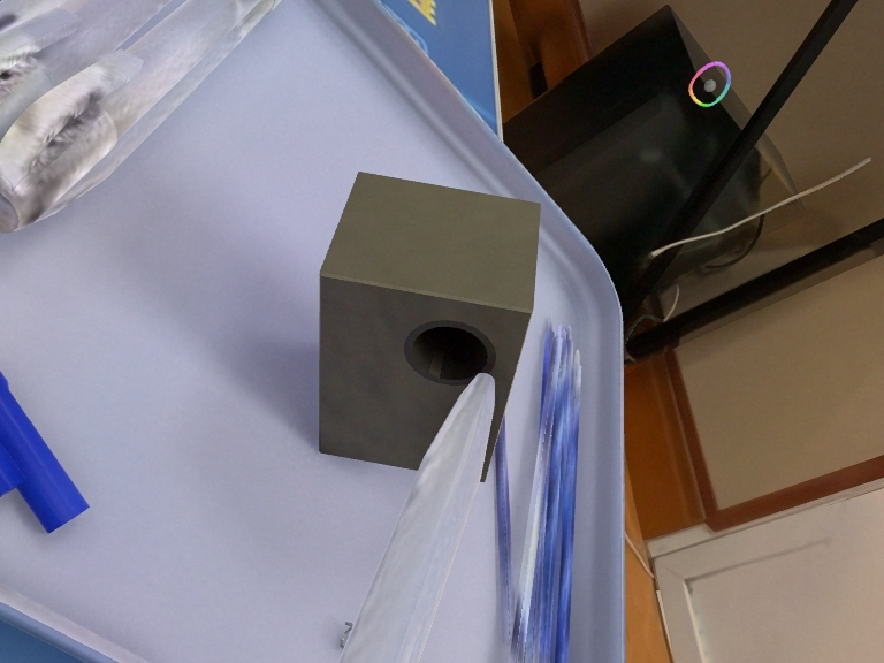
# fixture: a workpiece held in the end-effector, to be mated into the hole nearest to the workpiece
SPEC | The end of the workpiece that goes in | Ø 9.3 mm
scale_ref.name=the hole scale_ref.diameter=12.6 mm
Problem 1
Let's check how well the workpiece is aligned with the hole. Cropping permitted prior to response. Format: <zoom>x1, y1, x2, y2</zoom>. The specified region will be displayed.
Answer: <zoom>310, 250, 660, 600</zoom>
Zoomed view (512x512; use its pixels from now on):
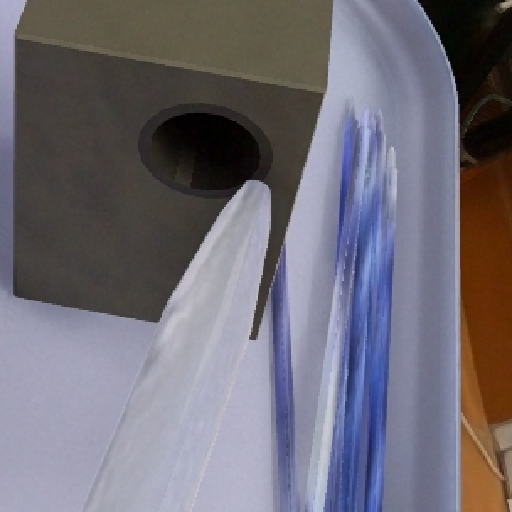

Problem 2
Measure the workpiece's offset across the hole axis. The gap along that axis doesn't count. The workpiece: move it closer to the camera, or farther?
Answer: Closer

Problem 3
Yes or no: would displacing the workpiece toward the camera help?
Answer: Yes

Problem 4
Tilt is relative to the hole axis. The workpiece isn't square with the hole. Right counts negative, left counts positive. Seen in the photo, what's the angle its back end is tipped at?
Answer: 11°

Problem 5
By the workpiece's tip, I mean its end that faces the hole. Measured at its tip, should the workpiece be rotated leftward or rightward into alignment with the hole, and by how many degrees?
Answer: Leftward, 11°

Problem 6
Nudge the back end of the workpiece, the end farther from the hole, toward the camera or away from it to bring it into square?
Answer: Toward the camera

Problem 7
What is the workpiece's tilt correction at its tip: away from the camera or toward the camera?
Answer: The tip needs 7° away from the camera.
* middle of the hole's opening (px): (205, 152)
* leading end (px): (257, 189)
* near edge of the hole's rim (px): (209, 112)
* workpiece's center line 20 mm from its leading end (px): (202, 336)
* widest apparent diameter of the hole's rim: 112 px
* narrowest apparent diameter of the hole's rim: 77 px
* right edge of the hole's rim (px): (260, 161)
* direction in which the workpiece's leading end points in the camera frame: [0.32, -0.73, 0.60]
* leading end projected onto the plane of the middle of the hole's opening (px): (258, 184)
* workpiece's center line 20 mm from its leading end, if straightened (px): (239, 333)
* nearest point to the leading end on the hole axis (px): (204, 157)
